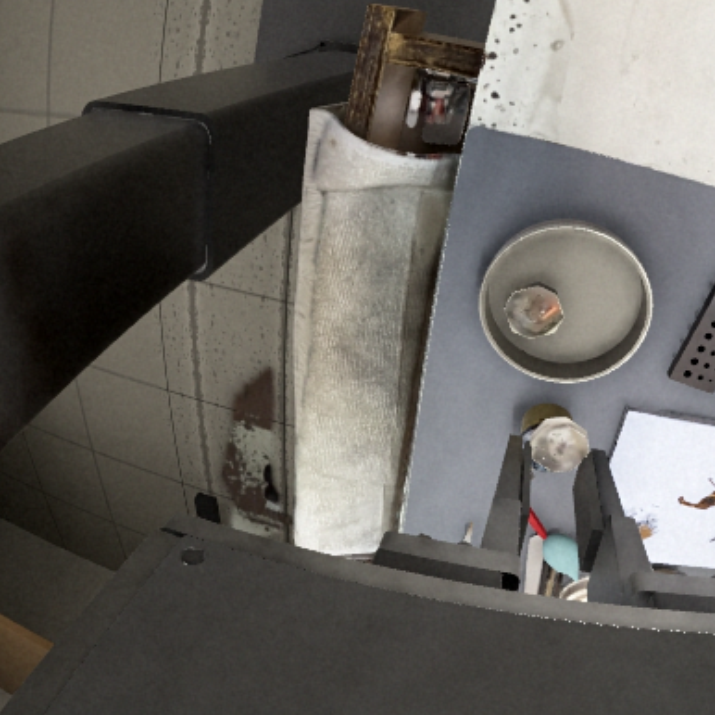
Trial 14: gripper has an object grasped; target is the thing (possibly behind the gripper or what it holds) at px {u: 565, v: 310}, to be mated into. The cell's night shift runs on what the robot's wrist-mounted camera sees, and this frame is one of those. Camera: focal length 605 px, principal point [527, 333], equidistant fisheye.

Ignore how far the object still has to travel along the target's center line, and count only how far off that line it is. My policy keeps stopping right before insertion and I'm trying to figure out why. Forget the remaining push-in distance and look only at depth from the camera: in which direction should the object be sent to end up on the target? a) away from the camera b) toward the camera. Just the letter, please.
b

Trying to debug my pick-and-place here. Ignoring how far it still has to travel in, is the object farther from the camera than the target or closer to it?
Farther

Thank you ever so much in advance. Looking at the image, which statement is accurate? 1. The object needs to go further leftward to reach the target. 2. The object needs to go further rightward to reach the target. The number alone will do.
2

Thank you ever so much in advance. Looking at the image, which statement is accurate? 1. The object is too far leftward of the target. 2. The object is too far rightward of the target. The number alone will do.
1
